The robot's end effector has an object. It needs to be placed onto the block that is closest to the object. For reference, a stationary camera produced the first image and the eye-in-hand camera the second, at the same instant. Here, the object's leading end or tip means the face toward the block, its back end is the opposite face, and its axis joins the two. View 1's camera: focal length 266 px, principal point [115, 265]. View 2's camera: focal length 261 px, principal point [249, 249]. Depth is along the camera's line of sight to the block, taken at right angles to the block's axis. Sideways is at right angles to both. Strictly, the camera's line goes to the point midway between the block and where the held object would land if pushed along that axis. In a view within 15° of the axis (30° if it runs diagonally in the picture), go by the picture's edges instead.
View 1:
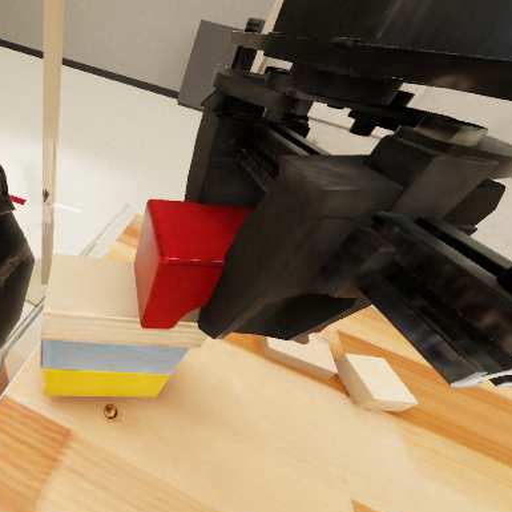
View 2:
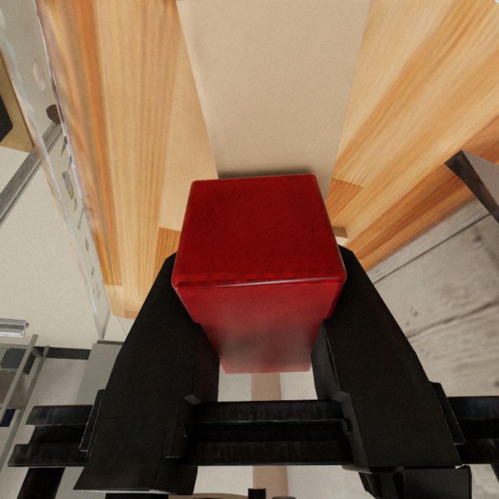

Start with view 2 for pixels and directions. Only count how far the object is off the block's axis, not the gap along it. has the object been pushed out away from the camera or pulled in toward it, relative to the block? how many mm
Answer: pushed out away from the camera, 31.0 mm

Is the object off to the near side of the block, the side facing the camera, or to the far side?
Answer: far

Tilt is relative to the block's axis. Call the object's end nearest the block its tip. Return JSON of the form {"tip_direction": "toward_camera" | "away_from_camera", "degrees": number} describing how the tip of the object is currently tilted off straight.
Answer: {"tip_direction": "away_from_camera", "degrees": 5}

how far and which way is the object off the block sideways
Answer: 6.1 mm left
